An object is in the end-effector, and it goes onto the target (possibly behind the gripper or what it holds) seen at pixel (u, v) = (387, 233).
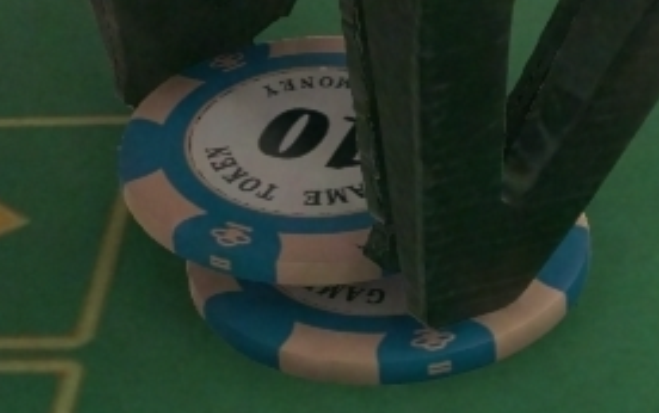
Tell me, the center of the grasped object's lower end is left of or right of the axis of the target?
left
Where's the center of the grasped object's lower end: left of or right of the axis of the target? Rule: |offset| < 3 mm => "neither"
left
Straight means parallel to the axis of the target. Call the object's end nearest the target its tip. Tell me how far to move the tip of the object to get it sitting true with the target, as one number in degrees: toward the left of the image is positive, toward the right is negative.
-2.0°
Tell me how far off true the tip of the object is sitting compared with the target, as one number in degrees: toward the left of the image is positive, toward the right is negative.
2.0°
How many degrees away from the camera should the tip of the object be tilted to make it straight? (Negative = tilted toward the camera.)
-3.3°
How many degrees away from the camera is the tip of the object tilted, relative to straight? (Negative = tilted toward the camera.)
3.3°
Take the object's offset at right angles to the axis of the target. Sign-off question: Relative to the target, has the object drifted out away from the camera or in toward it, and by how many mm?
Out away from the camera, 5.3 mm
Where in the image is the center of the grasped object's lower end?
x=319, y=164
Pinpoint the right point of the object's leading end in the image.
x=518, y=155
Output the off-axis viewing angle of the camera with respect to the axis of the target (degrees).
56.3°
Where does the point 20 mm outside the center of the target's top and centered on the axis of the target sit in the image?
x=374, y=56
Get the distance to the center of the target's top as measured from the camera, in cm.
20.5 cm
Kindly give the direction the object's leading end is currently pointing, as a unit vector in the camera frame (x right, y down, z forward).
[0.04, 0.86, 0.50]
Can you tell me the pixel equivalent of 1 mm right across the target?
10.1
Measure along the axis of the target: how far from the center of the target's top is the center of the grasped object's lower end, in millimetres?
5.3 mm
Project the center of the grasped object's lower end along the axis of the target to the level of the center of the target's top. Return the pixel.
x=322, y=208
